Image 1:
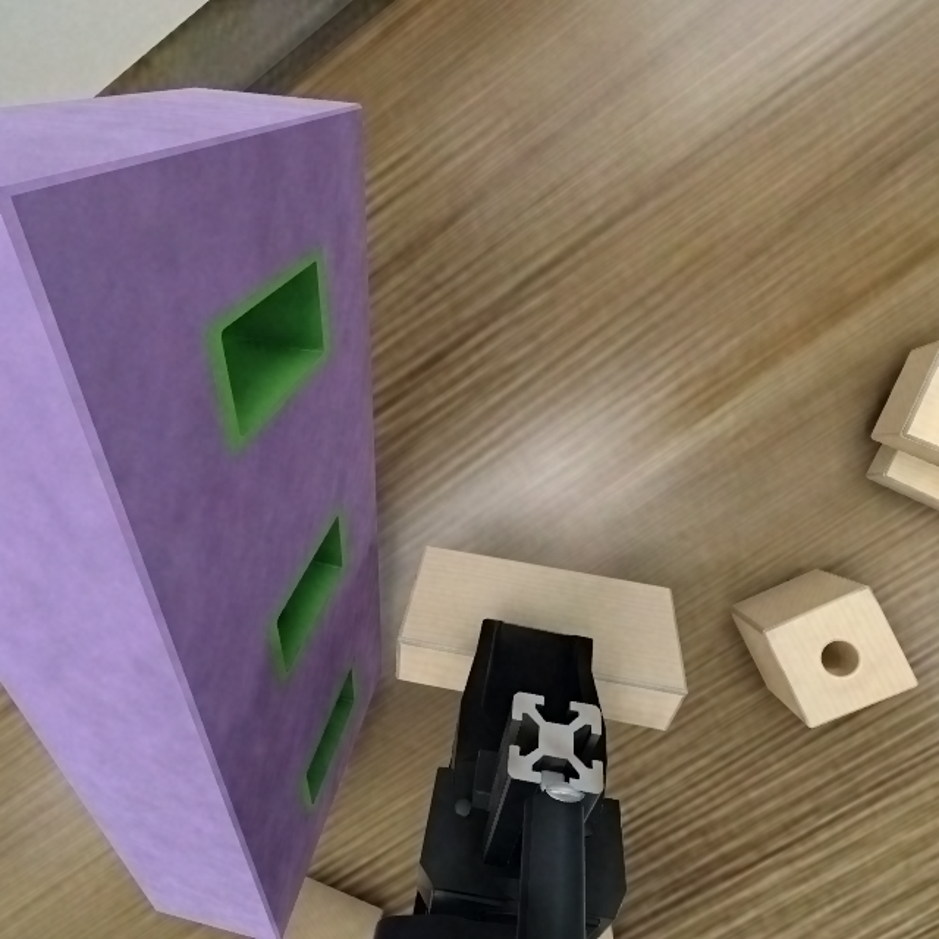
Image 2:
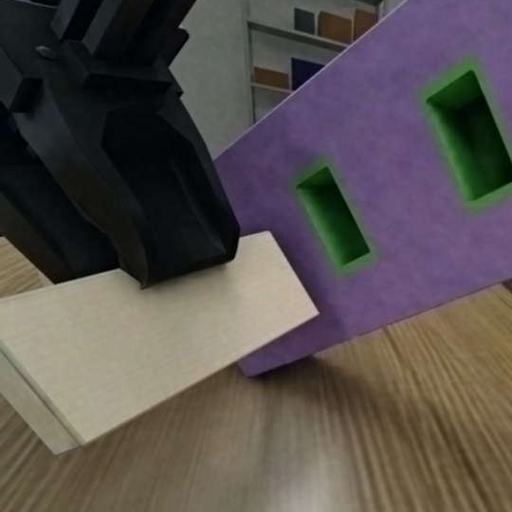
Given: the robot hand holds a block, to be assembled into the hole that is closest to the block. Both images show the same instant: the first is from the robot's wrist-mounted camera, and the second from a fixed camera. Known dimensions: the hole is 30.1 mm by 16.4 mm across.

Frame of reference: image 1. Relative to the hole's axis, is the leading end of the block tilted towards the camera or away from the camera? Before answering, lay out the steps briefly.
Leading end at (410, 609)
50 mm back along its center line: (622, 648)
If it were straight, that would be at (624, 652)
The difference has a component of 2.5 px away from the camera
At about 0.8 px/mm, that's 2.5 / 0.8 = 3.1 mm
Its tail end leans asin(3.1 / 50) = 4° that way, so its leading end points towards the camera
=> Towards
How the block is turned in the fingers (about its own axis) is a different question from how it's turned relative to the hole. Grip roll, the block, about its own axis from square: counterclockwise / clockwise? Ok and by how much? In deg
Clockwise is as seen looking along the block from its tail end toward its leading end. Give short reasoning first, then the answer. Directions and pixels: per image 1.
Across its leading end, its midline runs from (395, 661) to (422, 565)
Square in the fingers, that would run from (395, 662) to (423, 563)
So it's rolled about 2° clockwise
=> Clockwise, 2°
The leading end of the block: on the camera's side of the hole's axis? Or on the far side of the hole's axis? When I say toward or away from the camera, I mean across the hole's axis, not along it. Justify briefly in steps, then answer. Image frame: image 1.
Image 1: leading end at (410, 609), hole at (314, 590)
Image 2: leading end at (281, 280), hole at (332, 219)
Let g be the gap along the axis, d the offset away from image 1's camera, and s the offset downward in image 1
s ≈ -0.1 mm
In image 1 it looks 22.6 mm out along the axis: 0.95 g + 0.32 d = 22.6
In image 2 it looks 15.6 mm across the axis (down is positive): 0.81 d - 0.58 s = 15.6
Solving: g = 17.3 mm, d = 19.2 mm
=> Far side
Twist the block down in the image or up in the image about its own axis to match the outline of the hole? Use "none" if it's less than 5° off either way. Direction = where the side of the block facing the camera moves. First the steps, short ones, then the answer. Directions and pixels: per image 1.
Across its leading end, its midline runs from (395, 661) to (422, 565)
Matched to the hole, that would run from (395, 660) to (422, 565)
So it's rolled about 0°
=> none
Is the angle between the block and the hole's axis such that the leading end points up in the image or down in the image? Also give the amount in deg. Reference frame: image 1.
Down, 1°
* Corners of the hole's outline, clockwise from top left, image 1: (338, 514), (342, 567), (286, 675), (276, 620)
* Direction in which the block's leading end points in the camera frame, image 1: [-0.98, -0.17, 0.05]
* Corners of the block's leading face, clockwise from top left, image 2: (242, 247), (270, 229), (321, 313), (291, 326)
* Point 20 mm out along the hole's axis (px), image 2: (285, 227)
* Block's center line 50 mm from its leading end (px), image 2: (88, 359)
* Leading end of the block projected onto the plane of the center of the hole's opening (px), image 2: (320, 267)
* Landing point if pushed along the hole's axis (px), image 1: (340, 595)
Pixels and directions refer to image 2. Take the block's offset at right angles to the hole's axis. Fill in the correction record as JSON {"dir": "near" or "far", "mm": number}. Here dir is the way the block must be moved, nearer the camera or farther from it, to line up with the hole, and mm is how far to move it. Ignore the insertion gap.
{"dir": "near", "mm": 12.3}
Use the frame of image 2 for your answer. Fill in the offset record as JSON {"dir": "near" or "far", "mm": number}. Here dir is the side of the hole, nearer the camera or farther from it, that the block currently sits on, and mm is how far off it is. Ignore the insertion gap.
{"dir": "far", "mm": 12.3}
